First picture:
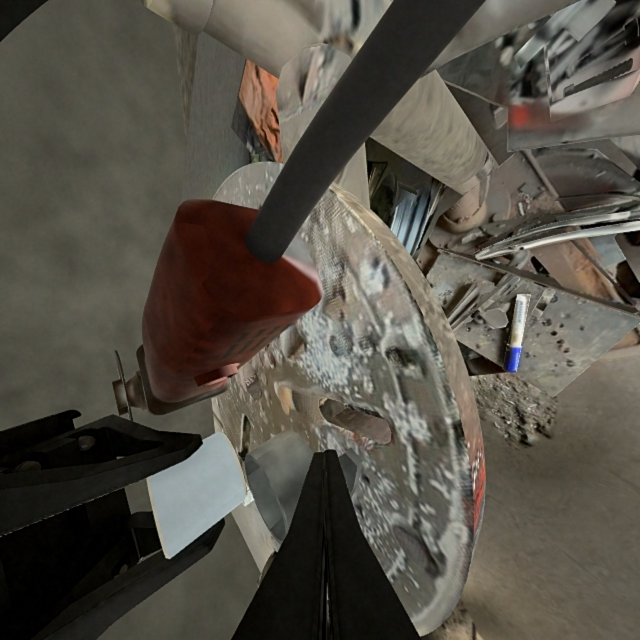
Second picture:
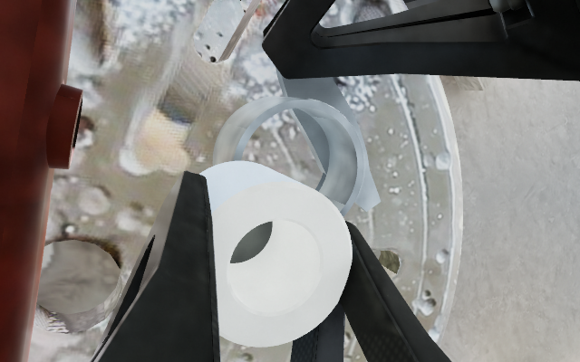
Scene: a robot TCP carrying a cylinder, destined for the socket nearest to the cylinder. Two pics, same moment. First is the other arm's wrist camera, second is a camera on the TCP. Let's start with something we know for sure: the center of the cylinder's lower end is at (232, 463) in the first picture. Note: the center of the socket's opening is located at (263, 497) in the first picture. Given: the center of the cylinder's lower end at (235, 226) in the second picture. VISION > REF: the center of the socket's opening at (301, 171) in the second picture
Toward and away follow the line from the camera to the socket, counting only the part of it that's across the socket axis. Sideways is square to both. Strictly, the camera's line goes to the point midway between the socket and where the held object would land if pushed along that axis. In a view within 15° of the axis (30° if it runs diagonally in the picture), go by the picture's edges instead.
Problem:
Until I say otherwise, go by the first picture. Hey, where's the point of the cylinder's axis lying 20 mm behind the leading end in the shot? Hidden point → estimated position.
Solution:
(188, 491)
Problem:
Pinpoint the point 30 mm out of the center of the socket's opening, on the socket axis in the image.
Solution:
(190, 558)
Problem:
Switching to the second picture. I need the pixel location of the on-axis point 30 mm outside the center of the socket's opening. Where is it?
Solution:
(352, 193)
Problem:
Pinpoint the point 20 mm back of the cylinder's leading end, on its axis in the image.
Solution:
(258, 249)
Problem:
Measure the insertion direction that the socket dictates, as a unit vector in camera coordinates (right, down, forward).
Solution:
[-0.35, -0.18, 0.92]
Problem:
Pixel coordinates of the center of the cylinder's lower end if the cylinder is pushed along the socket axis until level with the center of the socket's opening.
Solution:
(231, 221)
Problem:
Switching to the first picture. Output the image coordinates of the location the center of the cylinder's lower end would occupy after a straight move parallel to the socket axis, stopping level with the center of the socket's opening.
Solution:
(241, 457)
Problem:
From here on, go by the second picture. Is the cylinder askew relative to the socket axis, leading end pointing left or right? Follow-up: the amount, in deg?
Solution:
0 degrees
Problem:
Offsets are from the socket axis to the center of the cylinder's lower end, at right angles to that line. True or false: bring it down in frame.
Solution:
False
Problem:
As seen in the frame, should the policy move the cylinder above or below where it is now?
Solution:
Above
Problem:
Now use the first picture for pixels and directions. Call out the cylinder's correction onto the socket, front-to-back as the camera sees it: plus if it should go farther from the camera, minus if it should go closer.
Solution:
-11 mm
